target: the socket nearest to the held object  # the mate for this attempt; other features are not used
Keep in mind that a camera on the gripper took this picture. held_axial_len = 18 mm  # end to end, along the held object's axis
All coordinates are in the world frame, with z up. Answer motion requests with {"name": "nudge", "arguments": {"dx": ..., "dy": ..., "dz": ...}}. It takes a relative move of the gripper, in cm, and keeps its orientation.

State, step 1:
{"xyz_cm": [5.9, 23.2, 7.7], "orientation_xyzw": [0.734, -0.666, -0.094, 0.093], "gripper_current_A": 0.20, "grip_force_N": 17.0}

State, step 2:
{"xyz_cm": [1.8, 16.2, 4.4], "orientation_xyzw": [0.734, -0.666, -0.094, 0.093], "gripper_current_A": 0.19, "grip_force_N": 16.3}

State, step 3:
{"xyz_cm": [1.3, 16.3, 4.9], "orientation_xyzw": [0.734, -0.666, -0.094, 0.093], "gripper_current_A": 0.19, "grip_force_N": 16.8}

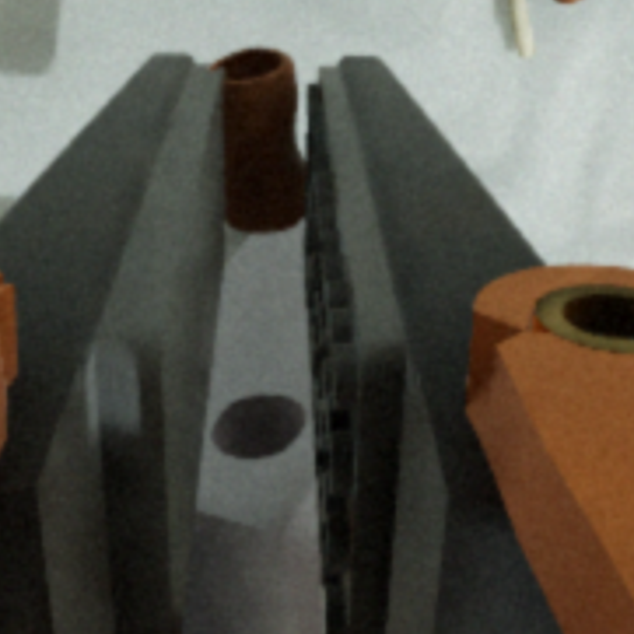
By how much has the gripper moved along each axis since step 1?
[-4.6, -6.9, -2.8]
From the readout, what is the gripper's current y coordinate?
16.3
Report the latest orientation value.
[0.734, -0.666, -0.094, 0.093]
